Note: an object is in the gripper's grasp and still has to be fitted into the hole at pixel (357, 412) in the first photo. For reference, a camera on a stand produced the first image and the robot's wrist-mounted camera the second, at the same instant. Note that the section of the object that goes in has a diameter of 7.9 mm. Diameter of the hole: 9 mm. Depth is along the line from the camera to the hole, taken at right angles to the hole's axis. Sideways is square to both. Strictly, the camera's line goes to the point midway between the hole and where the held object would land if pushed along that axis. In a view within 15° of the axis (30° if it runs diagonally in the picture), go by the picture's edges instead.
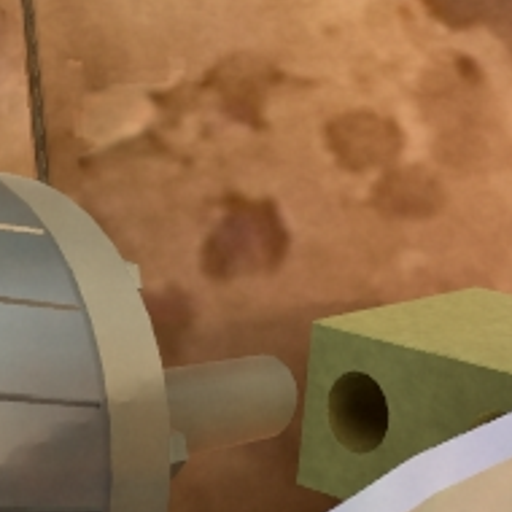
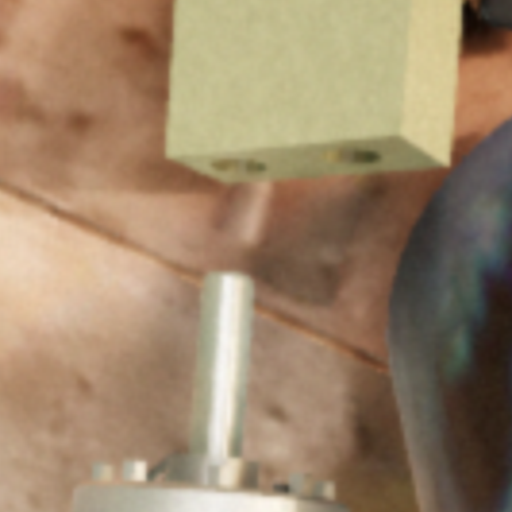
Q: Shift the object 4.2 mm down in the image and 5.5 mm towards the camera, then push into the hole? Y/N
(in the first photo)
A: No. That move goes the wrong way. Swing the object's tail end 3 degrees down in the image and 3 degrees away from the camera, pivoting on its leading end. Move the object 4.2 mm down in the image and 5.5 mm away from the camera. Then guide it straight in.
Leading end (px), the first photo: (271, 394)
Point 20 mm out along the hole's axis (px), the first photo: (229, 452)
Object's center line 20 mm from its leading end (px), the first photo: (115, 424)
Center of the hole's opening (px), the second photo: (238, 166)
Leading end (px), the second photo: (229, 277)
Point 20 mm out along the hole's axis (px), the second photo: (229, 294)
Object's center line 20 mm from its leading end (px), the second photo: (218, 407)
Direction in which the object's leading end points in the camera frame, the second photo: [0.08, -1.00, 0.01]
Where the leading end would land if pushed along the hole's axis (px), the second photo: (237, 155)
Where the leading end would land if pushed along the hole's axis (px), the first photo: (385, 364)
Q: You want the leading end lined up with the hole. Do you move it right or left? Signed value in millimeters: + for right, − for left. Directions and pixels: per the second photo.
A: 0.3
